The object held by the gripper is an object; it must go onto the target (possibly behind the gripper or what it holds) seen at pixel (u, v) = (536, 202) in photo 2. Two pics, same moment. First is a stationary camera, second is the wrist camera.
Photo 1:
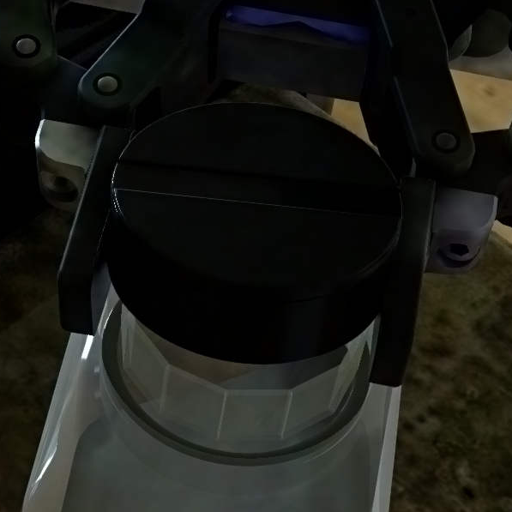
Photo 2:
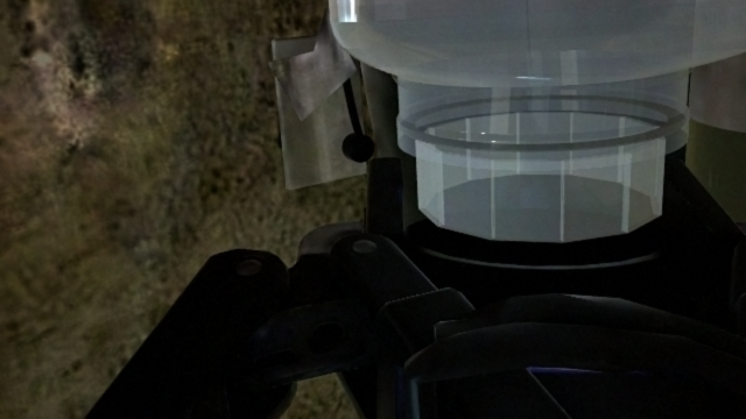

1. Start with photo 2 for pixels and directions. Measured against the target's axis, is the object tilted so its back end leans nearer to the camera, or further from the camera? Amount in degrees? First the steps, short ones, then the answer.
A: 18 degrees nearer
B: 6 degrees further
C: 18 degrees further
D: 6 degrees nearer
Leading end at (534, 233)
10 mm back along its center line: (533, 280)
If it were straight, that would be at (534, 278)
The difference has a component of 2.1 px nearer to the camera
At about 1.87 px/mm, that's 2.1 / 1.87 = 1.1 mm
Its back end leans asin(1.1 / 10) = 6° that way, so its leading end points further from the camera
Answer: D

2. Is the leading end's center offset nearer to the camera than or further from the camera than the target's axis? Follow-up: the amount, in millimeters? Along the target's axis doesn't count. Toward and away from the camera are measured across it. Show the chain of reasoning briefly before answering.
Photo 2: leading end at (534, 233), target at (536, 202)
Photo 1: leading end at (248, 264), target at (247, 298)
Let g be the gap along the axis, d the offset away from photo 2's camera, and s the offset to the right in photo 2
s ≈ -0.5 mm
In photo 2 it looks 6.3 mm out along the axis: 0.96 g - 0.29 d = 6.3
In photo 1 it looks 6.5 mm out along the axis: 0.65 g - 0.75 d + 0.12 s = 6.5
Solving: g = 5.3 mm, d = -4.1 mm
Answer: Nearer, 4.1 mm

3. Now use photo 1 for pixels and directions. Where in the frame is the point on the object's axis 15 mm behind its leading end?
(256, 205)

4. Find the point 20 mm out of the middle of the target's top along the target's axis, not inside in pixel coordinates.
(260, 229)

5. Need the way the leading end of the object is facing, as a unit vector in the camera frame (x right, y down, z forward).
[-0.11, 0.74, 0.66]

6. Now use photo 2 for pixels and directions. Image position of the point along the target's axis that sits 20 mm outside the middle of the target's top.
(536, 290)

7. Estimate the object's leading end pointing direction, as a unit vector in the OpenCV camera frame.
[-0.02, -0.98, -0.19]

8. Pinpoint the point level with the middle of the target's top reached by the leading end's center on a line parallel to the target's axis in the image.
(534, 208)

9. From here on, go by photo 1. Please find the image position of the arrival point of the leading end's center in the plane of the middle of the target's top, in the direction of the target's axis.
(245, 282)
